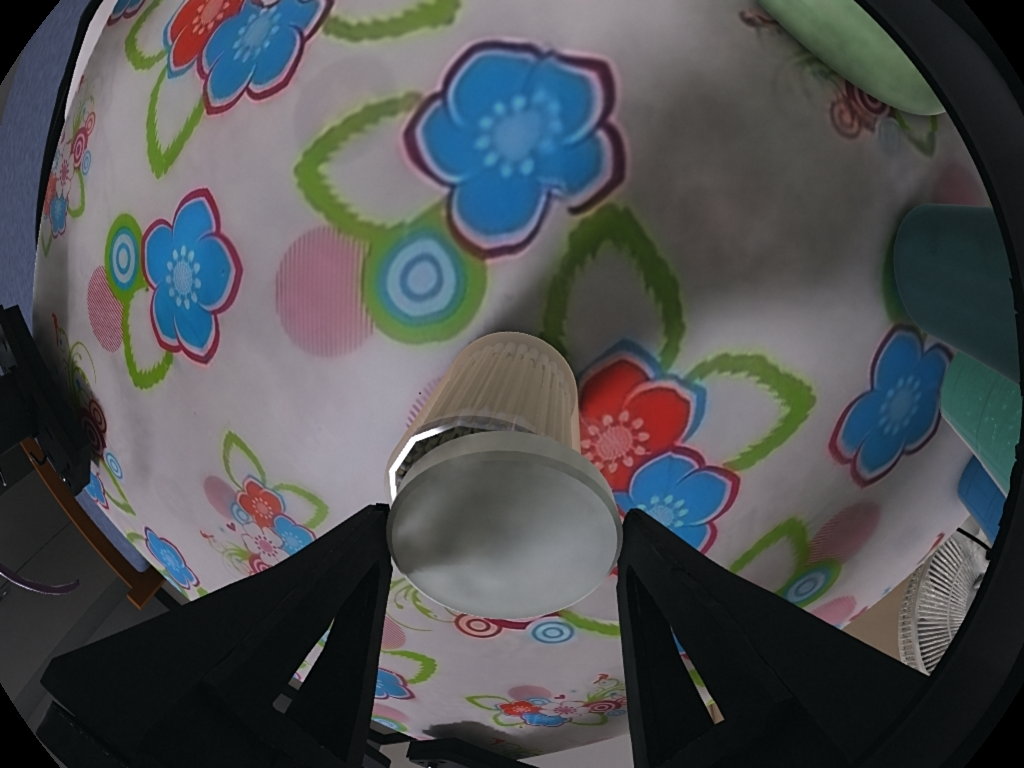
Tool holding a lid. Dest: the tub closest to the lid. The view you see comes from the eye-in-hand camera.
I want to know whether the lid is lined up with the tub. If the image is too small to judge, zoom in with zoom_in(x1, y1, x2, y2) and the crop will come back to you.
zoom_in(300, 300, 700, 700)
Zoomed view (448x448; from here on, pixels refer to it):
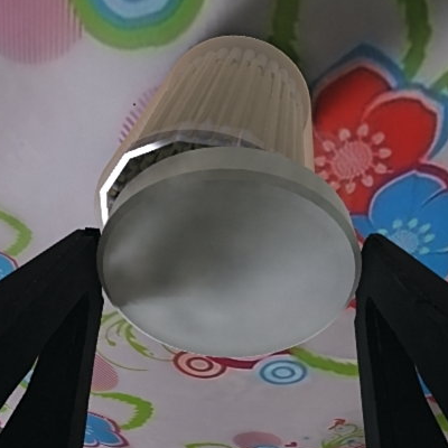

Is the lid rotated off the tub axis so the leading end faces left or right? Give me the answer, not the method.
left

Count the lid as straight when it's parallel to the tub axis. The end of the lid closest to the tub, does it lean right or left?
It leans left.

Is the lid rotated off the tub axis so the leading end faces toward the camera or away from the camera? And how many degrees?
2° away

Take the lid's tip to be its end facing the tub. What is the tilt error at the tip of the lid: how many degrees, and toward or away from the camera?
2° away from the camera
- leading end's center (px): (230, 255)
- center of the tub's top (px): (201, 231)
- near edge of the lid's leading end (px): (257, 147)
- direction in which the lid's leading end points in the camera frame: [0.00, -0.37, 0.93]
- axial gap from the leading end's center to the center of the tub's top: 7 mm
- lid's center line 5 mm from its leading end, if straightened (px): (227, 271)
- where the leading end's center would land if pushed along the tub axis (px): (233, 235)
